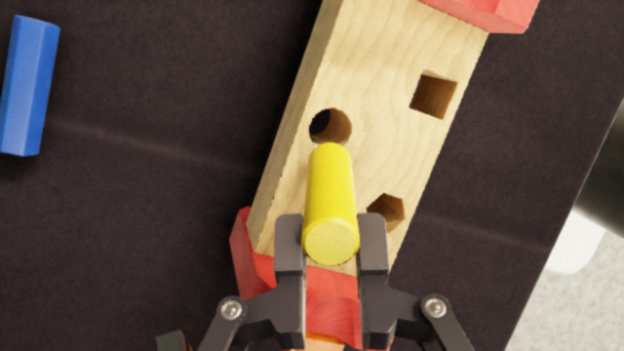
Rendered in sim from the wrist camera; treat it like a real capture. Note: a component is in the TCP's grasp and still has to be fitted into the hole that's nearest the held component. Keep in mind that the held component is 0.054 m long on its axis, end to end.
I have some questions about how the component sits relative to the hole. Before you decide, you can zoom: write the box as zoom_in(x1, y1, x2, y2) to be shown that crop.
zoom_in(220, 50, 430, 260)
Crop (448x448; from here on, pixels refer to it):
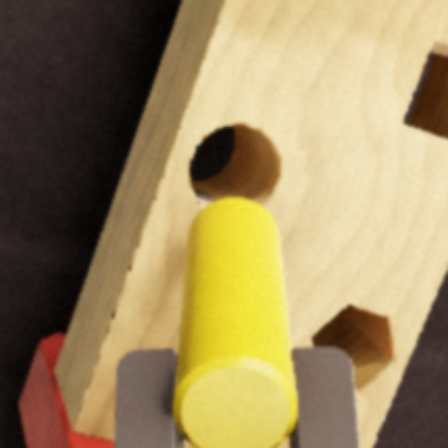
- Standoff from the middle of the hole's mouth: 6.5 mm
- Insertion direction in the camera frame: [-0.23, -0.28, 0.93]
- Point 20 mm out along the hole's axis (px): [269, 196]
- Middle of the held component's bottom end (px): [233, 237]
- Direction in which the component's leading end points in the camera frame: [0.03, -0.43, 0.90]
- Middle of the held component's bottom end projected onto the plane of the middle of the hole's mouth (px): [224, 228]

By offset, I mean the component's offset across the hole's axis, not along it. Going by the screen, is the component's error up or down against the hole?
The error is down on the screen.
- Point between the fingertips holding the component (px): [235, 389]
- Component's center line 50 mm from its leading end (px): [235, 396]
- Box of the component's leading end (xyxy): [188, 195, 279, 278]

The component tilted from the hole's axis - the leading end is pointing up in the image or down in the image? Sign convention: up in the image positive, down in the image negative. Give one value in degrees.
9

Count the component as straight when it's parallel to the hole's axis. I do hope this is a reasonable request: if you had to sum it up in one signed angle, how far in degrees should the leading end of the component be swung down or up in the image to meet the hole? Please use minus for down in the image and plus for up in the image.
-9°
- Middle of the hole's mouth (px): [235, 171]

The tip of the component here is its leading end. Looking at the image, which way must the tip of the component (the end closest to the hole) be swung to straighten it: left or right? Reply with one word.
left

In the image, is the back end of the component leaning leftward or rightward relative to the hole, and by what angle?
Leftward, 15°
